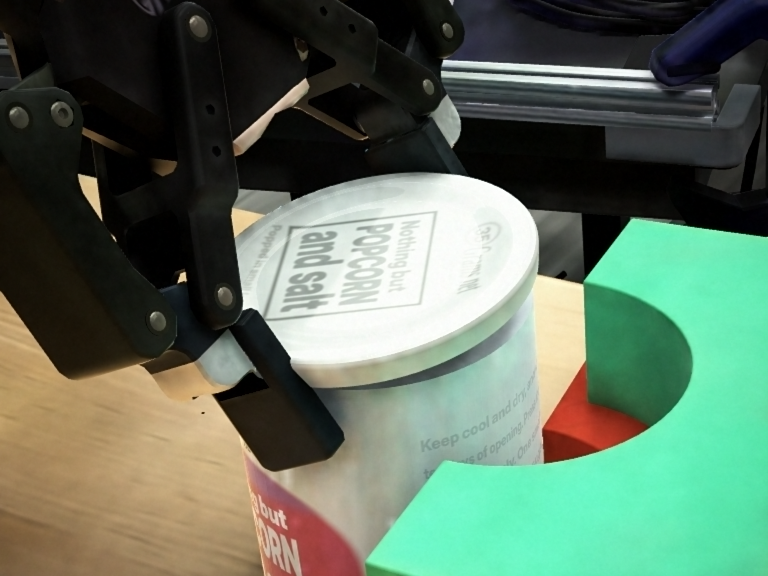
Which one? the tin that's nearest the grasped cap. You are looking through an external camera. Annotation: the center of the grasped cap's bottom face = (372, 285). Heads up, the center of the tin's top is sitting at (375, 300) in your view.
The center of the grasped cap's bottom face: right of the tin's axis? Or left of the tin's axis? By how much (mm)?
Left, 0.3 mm
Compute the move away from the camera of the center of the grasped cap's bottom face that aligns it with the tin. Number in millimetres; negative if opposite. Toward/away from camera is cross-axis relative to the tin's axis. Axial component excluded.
3.2
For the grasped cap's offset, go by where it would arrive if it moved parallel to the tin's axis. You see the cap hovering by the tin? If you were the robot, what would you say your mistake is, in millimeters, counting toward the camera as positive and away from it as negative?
+3.2 mm
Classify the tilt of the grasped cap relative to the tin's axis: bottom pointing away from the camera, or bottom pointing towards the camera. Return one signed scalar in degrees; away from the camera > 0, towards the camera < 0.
2
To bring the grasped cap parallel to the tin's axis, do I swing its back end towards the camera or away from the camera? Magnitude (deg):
Away, 2°
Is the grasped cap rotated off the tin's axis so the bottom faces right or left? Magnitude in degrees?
Right, 6°
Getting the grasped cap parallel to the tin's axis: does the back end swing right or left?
Right
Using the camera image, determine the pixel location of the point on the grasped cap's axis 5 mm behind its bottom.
(368, 267)
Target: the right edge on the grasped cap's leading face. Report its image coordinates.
(537, 249)
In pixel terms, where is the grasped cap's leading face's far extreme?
(362, 203)
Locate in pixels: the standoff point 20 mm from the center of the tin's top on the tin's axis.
(366, 225)
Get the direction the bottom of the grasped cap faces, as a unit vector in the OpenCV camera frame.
[0.20, 0.82, 0.53]
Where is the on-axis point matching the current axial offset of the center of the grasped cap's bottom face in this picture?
(373, 278)
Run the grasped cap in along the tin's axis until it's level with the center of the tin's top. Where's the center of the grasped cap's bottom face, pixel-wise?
(375, 307)
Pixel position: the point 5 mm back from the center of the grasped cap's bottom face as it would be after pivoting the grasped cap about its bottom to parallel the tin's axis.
(370, 266)
